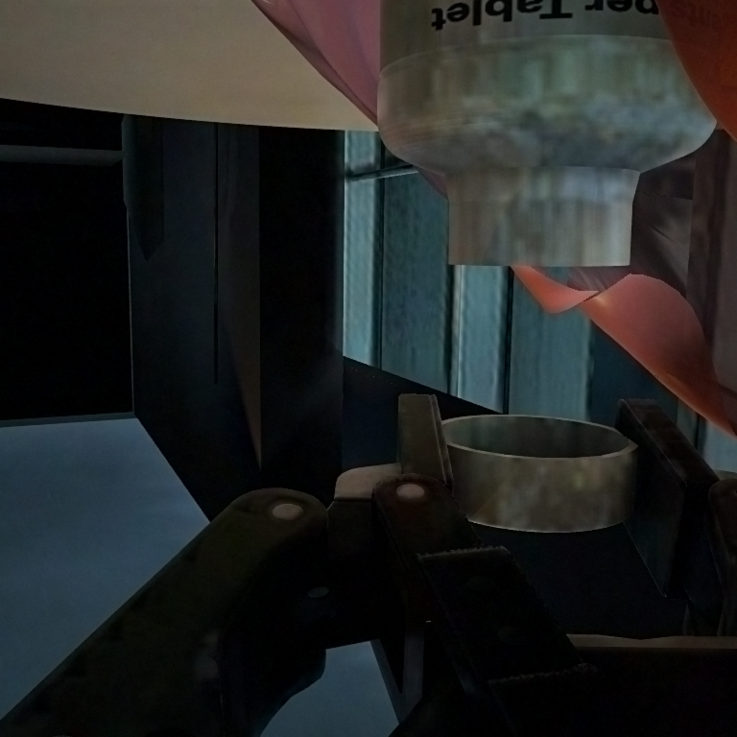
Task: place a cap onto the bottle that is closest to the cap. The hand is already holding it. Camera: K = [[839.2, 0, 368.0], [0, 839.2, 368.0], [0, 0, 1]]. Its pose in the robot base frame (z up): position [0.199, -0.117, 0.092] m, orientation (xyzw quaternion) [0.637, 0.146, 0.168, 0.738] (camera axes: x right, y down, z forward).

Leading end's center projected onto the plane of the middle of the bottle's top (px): (536, 263)
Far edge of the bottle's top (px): (537, 262)
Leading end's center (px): (531, 434)
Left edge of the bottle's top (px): (448, 263)
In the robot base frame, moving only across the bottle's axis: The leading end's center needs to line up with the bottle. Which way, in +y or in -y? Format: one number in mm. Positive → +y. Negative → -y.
8
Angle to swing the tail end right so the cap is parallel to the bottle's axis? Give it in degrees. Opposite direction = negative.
1
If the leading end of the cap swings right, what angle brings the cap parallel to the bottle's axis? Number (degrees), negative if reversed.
-1
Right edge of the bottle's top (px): (630, 264)
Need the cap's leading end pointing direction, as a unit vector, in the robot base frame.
[0.02, 0.00, -1.00]
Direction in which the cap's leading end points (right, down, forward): [0.02, -0.99, -0.14]
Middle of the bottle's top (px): (537, 264)
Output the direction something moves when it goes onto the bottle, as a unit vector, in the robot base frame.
[0.00, 0.00, -1.00]
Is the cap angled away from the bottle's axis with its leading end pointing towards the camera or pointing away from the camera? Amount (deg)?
Away, 1 degree
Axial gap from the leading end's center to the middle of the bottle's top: 33 mm
